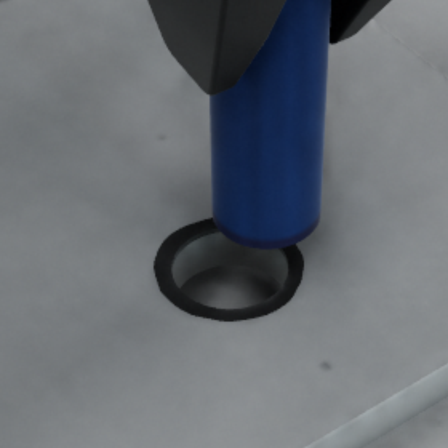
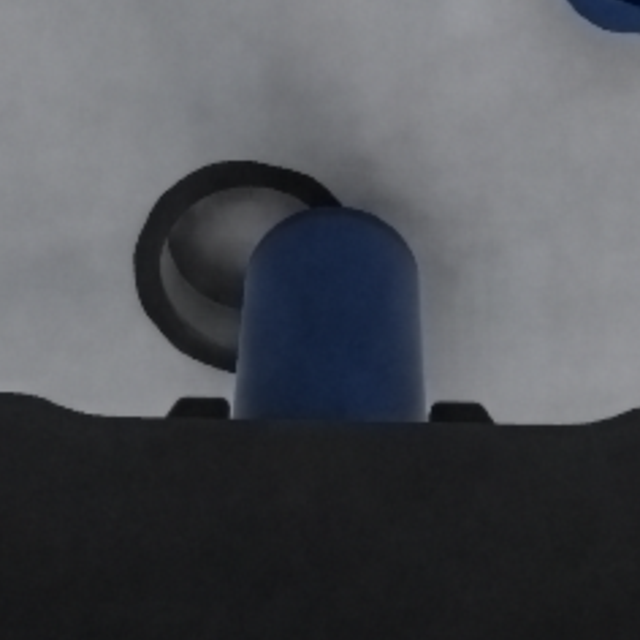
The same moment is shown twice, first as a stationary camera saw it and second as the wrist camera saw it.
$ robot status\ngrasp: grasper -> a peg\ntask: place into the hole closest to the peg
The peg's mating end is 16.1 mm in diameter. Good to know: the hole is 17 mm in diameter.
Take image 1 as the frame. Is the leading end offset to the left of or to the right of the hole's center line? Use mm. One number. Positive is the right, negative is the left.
5.4
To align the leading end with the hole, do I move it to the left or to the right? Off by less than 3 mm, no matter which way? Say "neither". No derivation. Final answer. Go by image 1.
Left
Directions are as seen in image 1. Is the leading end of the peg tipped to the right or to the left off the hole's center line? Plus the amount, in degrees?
0 degrees
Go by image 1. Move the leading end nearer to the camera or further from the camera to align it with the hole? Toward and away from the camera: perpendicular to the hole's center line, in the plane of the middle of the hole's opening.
Nearer
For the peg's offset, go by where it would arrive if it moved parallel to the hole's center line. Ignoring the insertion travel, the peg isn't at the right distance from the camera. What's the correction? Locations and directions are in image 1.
Bring it closer to the camera.
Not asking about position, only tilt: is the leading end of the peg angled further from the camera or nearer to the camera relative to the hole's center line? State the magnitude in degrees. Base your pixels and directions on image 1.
1 degree further
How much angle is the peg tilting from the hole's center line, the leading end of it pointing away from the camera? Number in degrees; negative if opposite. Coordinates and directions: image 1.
1
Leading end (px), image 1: [266, 213]
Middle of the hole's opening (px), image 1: [230, 267]
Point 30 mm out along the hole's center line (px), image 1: [226, 108]
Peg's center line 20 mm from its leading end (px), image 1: [267, 109]
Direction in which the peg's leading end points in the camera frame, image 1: [-0.08, 0.68, 0.72]
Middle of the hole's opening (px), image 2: [250, 269]
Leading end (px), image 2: [332, 282]
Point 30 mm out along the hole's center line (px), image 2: [234, 437]
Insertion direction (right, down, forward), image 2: [-0.02, -0.29, 0.96]
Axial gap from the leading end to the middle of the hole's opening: 5.3 mm
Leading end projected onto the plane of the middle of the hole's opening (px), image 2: [333, 256]
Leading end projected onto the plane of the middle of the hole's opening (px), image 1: [266, 239]
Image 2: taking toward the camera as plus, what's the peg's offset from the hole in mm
+1.9 mm
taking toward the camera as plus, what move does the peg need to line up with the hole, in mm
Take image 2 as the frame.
-1.9 mm
